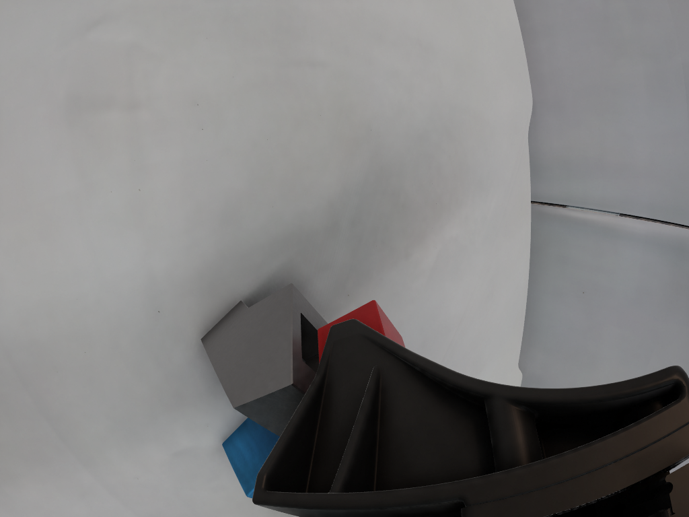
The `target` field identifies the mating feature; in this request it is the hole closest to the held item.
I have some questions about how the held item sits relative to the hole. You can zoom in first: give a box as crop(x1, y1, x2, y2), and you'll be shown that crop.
crop(230, 250, 420, 440)
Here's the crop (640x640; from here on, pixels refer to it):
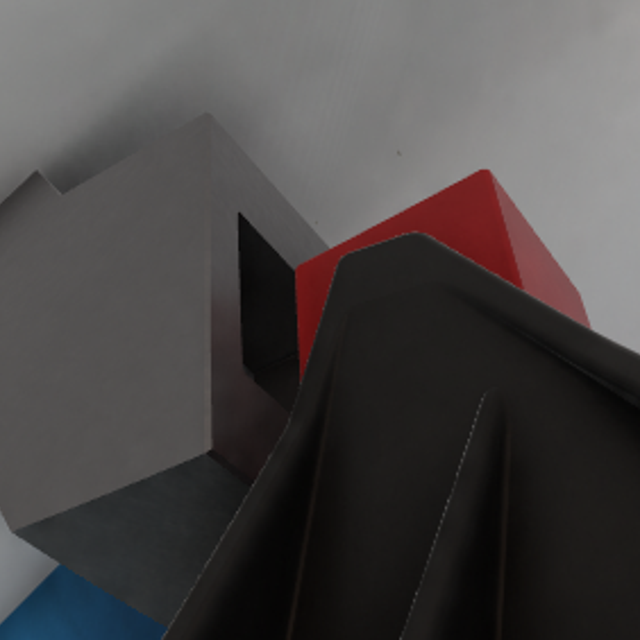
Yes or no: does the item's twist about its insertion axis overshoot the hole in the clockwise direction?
Yes
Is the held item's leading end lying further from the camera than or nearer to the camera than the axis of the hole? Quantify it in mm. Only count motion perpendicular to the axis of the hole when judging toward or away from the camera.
nearer, 2 mm
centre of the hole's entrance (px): [302, 346]
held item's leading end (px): [357, 402]
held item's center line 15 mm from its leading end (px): [457, 355]
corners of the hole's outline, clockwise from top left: [237, 209], [348, 326], [371, 483], [242, 372]
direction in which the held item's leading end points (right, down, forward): [-0.85, 0.50, 0.19]
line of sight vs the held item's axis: 68°
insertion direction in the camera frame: [-0.86, 0.49, 0.17]
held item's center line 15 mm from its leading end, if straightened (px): [458, 355]
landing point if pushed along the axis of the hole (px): [329, 414]
